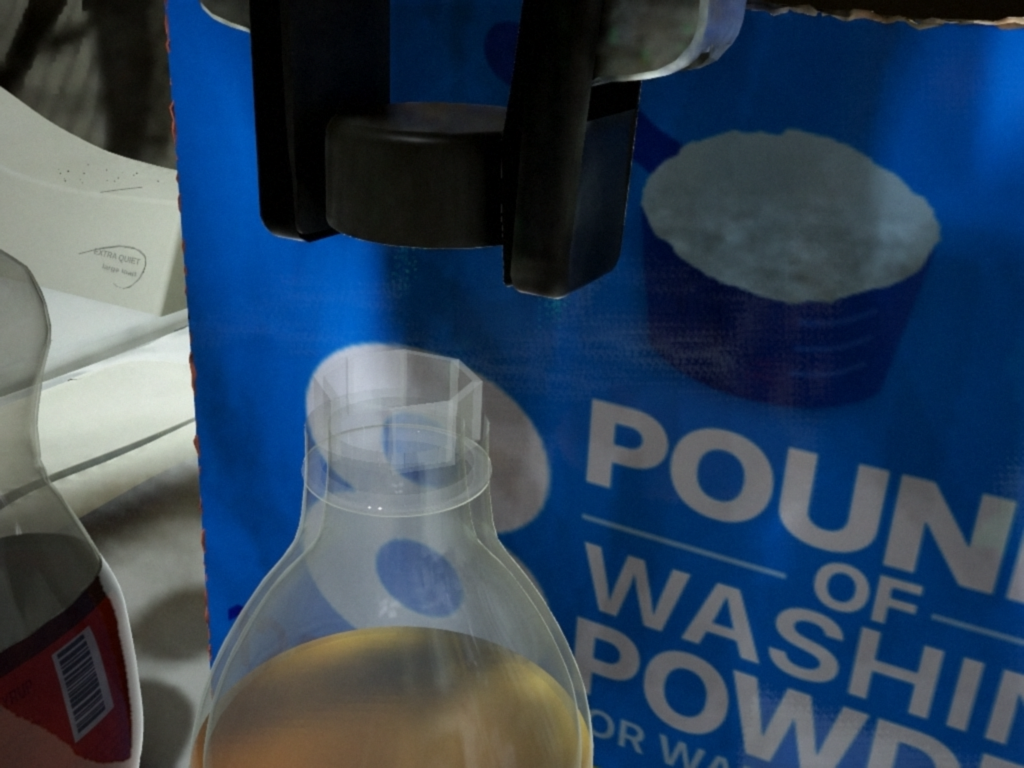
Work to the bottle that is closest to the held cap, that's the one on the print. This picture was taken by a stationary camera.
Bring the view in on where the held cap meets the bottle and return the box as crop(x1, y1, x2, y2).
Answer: crop(130, 10, 700, 580)
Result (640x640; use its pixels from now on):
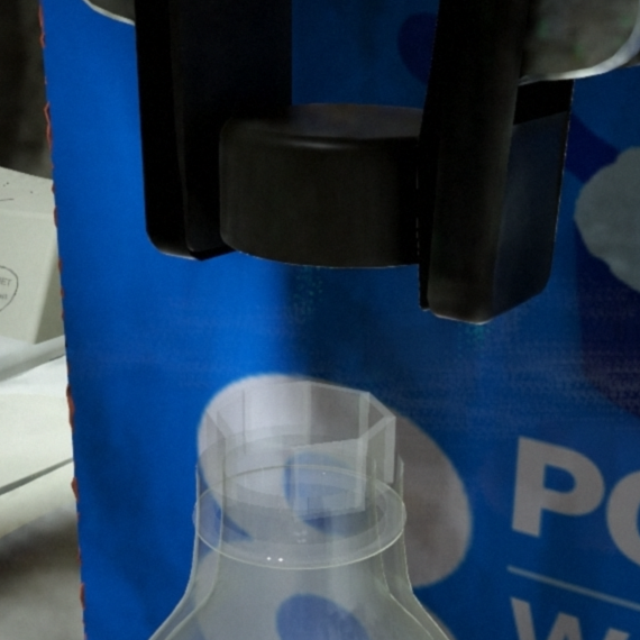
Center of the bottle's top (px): [301, 412]
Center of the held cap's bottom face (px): [350, 235]
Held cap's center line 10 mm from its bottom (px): [350, 149]
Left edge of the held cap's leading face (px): [220, 234]
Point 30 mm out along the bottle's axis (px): [303, 183]
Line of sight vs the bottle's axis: 68°
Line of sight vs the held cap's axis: 76°
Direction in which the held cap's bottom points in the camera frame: [-0.03, 0.92, 0.38]
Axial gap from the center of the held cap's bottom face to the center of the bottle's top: 25.6 mm
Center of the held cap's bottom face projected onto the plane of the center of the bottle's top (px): [344, 434]
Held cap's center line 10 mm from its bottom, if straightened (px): [352, 149]
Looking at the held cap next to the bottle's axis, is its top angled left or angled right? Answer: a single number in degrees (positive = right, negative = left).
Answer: -1
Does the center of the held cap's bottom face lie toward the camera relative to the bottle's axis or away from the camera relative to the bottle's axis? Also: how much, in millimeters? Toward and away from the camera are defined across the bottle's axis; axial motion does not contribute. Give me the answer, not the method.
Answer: Toward, 7.2 mm
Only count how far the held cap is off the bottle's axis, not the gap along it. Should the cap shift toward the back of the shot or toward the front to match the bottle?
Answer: Toward the back
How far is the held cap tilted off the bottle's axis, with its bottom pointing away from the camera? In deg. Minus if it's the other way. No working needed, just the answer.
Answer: 0
